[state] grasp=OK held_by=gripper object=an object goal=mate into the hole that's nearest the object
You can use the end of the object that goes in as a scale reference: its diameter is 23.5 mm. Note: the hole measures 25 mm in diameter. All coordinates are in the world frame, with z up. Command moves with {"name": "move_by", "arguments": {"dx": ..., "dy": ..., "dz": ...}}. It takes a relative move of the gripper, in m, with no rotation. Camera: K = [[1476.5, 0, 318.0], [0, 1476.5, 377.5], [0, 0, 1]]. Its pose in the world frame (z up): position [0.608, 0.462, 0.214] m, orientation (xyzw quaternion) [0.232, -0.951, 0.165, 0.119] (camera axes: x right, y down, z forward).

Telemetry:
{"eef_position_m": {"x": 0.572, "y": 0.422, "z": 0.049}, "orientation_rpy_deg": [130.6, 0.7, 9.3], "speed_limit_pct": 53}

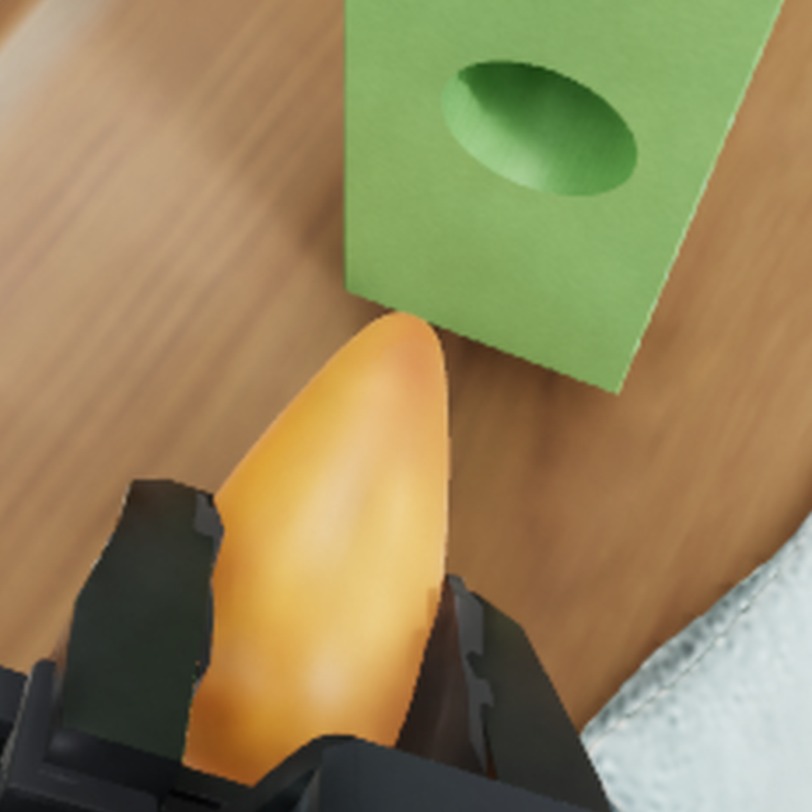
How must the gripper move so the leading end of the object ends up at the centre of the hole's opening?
{"name": "move_by", "arguments": {"dx": -0.002, "dy": -0.025, "dz": 0.009}}
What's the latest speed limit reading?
53%
